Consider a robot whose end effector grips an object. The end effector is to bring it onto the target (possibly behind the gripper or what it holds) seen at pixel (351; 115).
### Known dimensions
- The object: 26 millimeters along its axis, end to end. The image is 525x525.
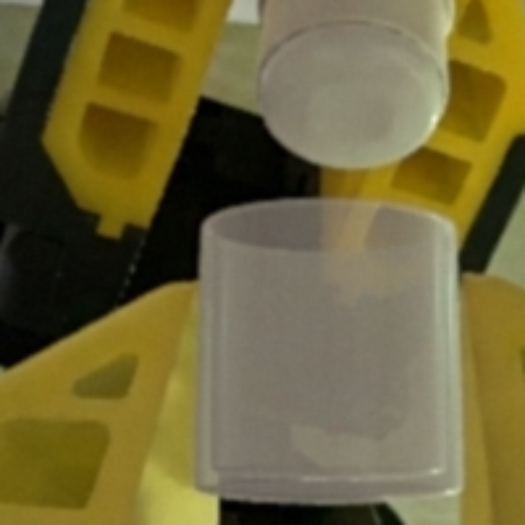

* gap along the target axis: 16 mm
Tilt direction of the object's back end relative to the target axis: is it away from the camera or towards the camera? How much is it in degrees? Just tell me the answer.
away, 26 degrees
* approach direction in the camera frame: [0.02, -0.72, 0.69]
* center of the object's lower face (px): (328, 229)
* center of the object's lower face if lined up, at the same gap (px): (349, 228)
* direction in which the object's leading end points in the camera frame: [0.00, -0.95, 0.31]
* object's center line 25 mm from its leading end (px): (328, 480)
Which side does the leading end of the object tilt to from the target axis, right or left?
left
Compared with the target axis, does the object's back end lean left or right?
right
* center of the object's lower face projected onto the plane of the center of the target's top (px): (333, 116)
